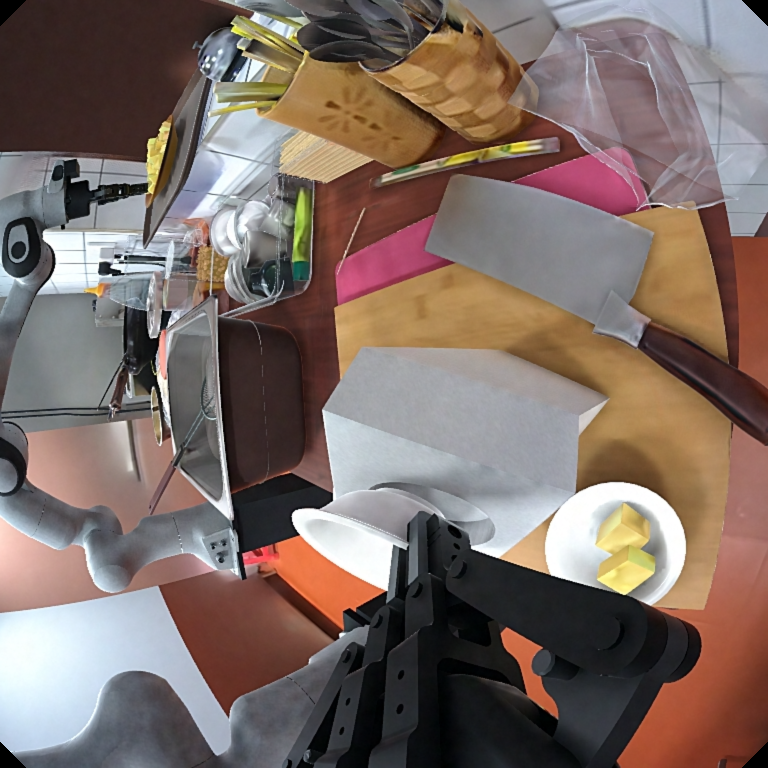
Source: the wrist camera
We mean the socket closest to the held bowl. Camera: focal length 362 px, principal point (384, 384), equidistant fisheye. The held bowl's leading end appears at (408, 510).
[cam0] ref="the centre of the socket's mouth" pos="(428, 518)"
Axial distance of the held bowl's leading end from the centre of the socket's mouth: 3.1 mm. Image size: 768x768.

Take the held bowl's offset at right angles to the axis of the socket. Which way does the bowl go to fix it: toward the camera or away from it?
Away from the camera, 8.4 mm.
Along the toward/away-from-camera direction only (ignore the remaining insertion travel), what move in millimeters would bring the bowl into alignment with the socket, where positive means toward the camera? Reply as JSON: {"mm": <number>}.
{"mm": -8.4}
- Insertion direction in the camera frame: [0.36, -0.69, 0.63]
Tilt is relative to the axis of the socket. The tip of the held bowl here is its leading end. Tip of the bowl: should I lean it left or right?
Left.
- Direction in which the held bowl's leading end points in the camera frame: [0.42, -0.65, 0.63]
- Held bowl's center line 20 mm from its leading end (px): (392, 544)
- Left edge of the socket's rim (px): (365, 496)
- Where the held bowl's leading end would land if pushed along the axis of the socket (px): (410, 505)
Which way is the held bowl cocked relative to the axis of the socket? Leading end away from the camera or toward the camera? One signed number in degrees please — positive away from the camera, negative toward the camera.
1
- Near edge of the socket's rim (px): (441, 490)
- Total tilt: 4°
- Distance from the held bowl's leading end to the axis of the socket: 14.1 mm
